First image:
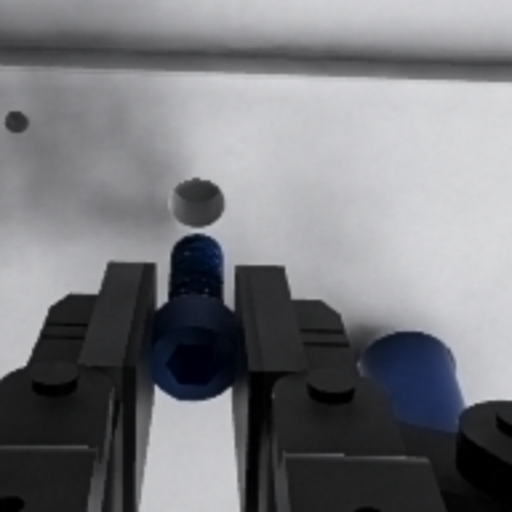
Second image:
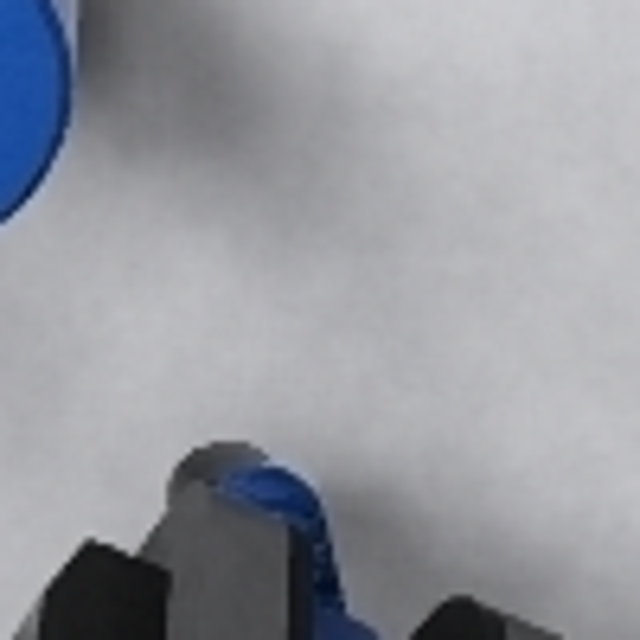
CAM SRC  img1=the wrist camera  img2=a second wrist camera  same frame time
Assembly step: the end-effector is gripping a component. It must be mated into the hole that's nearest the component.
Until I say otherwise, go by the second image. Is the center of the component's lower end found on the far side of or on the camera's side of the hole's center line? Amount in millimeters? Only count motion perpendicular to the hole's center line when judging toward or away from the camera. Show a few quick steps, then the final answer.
The second image: leading end at [263, 514], hole at [227, 494]
The first image: leading end at [197, 255], hole at [197, 203]
Let g be the gap along the axis, d the offset away from the second image's camera, and s the offset to the right in the second image
s ≈ 2.4 mm
In the second image it looks 1.6 mm out along the axis: 0.54 g + 0.84 d - 0.01 s = 1.6
In the first image it looks 8.2 mm out along the axis: 0.47 g - 0.72 d + 0.5 s = 8.2
Solving: g = 9.0 mm, d = -3.8 mm
Final answer: Camera's side, 3.8 mm

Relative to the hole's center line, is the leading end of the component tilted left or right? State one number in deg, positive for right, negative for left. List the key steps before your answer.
Leading end at [263, 514]
10 mm back along its center line: [277, 595]
If it were straight, that would be at [275, 597]
The difference has a component of 2.6 px right
At about 15.36 px/mm, that's 2.6 / 15.36 = 0.2 mm
Its back end leans asin(0.2 / 10) = 1° that way, so its leading end points left
Final answer: -1

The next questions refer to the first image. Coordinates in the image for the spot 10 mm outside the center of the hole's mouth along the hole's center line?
[196, 233]

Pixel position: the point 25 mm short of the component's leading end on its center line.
[194, 350]

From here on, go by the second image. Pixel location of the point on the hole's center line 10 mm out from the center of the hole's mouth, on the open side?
[235, 570]

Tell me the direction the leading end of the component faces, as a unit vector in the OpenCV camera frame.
[-0.12, -0.59, 0.80]

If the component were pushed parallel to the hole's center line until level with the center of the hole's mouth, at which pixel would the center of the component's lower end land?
[253, 448]

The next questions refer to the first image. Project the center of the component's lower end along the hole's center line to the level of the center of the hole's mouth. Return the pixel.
[197, 227]

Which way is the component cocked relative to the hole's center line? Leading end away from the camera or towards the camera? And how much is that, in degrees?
Towards, 1 degree
